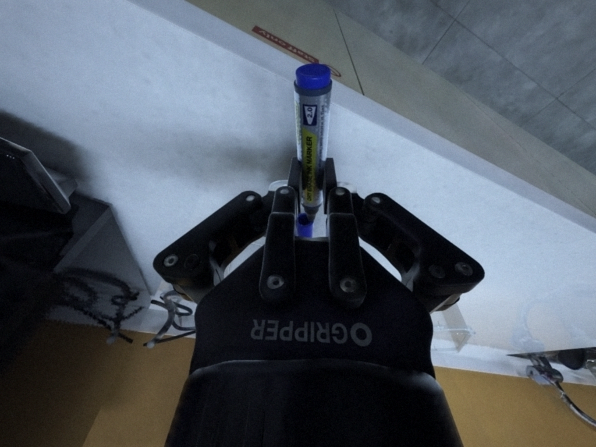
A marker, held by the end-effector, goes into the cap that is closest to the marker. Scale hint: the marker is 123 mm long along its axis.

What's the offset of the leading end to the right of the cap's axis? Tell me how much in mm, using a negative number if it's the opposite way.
6.5

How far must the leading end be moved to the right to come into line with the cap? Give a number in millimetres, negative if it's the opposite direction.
-6.5

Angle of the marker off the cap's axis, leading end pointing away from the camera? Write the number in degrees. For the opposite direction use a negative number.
4

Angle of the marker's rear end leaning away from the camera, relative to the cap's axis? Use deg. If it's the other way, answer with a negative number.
-4

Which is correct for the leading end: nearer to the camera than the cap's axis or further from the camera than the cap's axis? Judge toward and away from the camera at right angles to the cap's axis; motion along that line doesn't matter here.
nearer

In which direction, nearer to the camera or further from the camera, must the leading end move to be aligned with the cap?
further
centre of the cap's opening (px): (304, 219)
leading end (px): (311, 222)
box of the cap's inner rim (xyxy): [297, 214, 311, 225]
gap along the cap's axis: 5.9 mm
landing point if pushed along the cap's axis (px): (311, 226)
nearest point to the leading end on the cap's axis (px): (304, 216)
